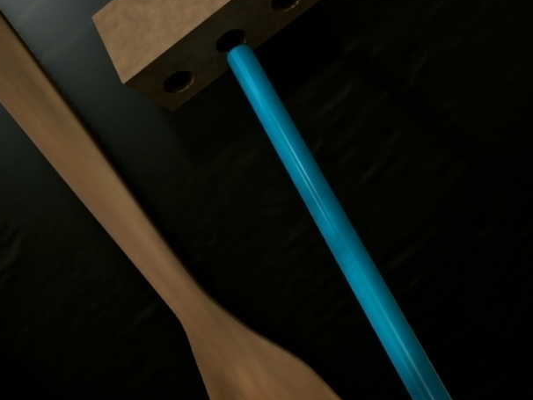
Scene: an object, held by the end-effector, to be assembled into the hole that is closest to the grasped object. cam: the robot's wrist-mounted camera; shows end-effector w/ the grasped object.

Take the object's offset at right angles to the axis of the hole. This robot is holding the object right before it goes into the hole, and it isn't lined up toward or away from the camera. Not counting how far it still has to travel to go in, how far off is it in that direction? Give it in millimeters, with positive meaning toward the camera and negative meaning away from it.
-2.7 mm
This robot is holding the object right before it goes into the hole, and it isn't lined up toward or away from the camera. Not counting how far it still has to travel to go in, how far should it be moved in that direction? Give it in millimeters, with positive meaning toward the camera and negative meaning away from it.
+2.7 mm
